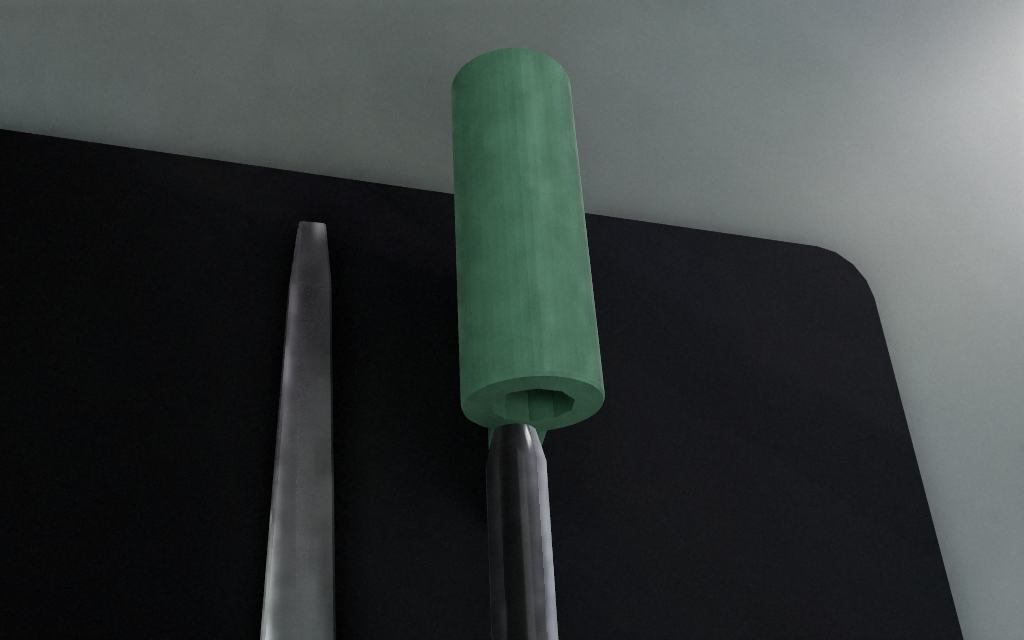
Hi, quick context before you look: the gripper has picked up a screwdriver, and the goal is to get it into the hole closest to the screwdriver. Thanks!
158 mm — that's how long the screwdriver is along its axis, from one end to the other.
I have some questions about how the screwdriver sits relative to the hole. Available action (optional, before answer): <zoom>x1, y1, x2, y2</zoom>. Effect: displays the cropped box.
<zoom>370, 280, 710, 620</zoom>
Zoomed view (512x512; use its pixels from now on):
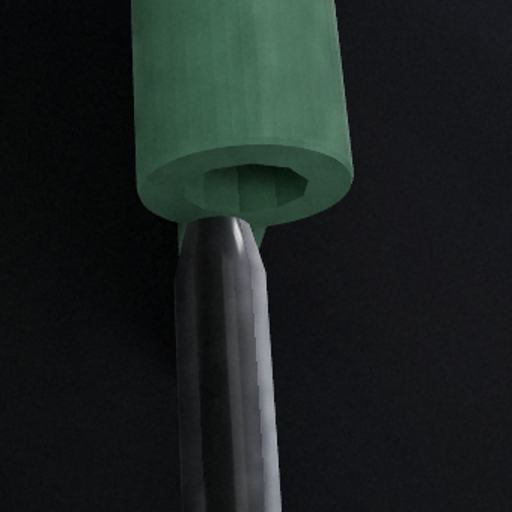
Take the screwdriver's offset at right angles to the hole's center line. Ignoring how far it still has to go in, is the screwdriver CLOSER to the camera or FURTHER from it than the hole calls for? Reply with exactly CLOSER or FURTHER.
CLOSER
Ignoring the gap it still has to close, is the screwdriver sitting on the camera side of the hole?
Yes
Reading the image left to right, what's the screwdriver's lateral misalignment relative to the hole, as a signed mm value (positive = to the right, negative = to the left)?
-2.9 mm
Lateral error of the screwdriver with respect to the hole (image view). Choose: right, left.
Left
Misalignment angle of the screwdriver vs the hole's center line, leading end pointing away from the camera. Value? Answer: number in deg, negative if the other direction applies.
0
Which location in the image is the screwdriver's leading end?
[216, 228]
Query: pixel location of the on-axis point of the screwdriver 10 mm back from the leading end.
[222, 335]
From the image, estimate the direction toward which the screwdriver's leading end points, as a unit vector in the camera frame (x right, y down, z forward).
[-0.05, -0.88, 0.47]
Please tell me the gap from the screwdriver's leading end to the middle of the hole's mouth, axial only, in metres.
0.0044
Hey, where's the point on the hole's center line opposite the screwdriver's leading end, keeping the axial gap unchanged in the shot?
[248, 233]
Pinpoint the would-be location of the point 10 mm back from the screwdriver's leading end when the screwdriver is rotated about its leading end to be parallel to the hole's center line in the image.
[223, 335]
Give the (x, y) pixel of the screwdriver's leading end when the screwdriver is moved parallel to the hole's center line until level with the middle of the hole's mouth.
[214, 183]
